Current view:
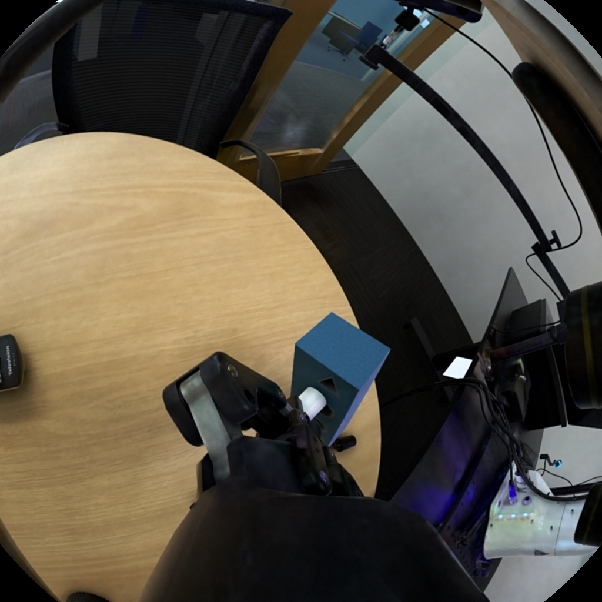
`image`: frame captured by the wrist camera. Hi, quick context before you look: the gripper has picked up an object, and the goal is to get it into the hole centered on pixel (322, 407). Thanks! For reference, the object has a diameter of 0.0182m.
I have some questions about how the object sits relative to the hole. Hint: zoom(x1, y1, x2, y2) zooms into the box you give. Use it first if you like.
zoom(270, 340, 370, 440)
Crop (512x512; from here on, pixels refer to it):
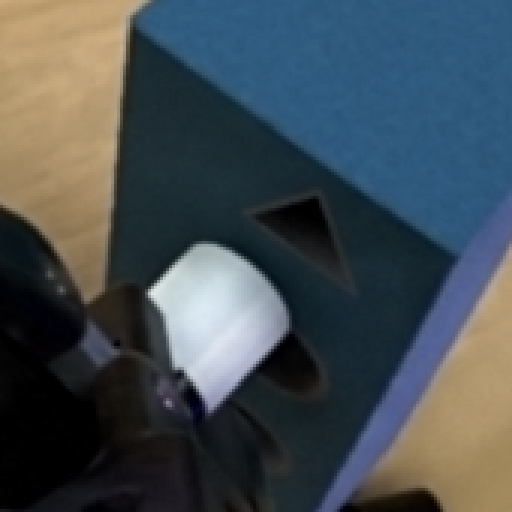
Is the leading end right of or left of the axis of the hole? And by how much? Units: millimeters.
8.8 mm left
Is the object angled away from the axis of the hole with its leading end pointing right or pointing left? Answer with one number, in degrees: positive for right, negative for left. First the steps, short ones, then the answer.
Leading end at (240, 288)
10 mm back along its center line: (194, 336)
If it were straight, that would be at (195, 335)
The difference has a component of 0.0 px right
At about 7.17 px/mm, that's 0.0 / 7.17 = 0.0 mm
Its tail end leans asin(0.0 / 10) = 0° that way
Answer: 0
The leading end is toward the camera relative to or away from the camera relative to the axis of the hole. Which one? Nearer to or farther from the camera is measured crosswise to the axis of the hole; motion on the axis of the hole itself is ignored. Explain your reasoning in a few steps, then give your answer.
Leading end at (240, 288), hole at (267, 347)
Gap along the axis ≈ 1.5 mm
Pushed straight in, it lands at (247, 281)
Its miss has a component of 35.3 px toward the camera
Scale that way ≈ 2.84 px/mm
Offset = 35.3 / 2.84 = 12.4 mm
Answer: Toward
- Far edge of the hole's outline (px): (249, 365)
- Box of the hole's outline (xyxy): [216, 299, 320, 393]
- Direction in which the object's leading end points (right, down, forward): [0.66, -0.49, 0.58]
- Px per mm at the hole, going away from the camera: 2.7
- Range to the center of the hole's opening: 20.9 cm
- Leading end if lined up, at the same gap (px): (261, 354)
